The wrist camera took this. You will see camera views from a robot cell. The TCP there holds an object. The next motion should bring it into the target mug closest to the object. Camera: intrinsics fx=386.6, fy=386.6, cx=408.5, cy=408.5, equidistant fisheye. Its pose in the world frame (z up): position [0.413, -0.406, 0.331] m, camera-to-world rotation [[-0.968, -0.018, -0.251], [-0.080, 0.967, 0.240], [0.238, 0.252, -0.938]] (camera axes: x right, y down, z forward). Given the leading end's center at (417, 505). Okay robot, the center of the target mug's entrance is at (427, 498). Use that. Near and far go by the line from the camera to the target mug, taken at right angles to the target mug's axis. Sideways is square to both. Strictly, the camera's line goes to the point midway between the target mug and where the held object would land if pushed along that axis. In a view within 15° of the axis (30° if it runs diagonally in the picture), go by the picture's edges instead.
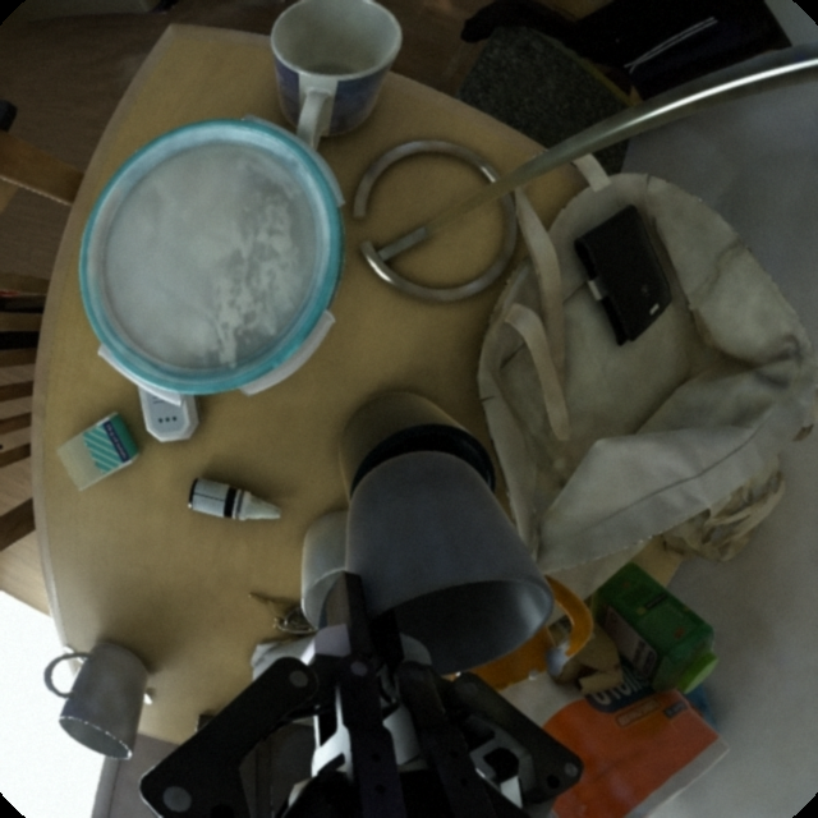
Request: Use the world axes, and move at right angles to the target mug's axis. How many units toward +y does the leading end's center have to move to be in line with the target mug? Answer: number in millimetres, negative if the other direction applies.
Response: 6.8
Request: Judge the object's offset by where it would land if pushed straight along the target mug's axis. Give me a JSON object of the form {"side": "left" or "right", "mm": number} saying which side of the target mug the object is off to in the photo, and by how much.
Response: {"side": "left", "mm": 6.8}
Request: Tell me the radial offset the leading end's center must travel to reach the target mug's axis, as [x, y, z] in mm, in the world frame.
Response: [-12.2, 6.8, 0.0]
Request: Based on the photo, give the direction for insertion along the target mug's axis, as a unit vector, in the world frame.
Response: [0.00, 0.00, -1.00]
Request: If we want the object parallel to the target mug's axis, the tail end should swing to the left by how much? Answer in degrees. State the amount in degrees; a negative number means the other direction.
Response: -10
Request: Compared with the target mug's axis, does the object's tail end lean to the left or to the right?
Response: left
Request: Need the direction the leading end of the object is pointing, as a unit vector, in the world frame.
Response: [-0.04, -0.24, -0.97]
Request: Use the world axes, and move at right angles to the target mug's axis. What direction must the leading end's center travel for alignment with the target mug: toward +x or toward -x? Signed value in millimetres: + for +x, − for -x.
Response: -12.2
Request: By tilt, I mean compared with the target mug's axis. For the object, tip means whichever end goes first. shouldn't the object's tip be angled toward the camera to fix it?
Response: no
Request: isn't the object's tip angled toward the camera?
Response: yes
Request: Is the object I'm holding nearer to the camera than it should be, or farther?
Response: It's nearer than it should be.
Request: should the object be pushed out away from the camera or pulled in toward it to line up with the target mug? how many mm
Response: pushed out away from the camera, 12.2 mm
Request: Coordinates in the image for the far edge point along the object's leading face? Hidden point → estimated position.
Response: (442, 541)
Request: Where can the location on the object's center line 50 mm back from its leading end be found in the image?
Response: (437, 576)
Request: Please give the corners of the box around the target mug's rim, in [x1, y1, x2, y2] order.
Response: [358, 433, 490, 554]
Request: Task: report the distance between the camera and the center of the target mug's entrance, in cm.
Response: 24.1 cm
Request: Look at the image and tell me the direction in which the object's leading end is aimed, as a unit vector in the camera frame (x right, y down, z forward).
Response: [-0.17, -0.48, 0.86]
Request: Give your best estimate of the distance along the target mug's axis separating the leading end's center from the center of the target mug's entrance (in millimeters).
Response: 20.3 mm
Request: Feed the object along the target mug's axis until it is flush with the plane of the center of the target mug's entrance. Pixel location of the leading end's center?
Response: (409, 489)
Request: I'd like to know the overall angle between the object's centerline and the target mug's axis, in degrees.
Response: 14 degrees
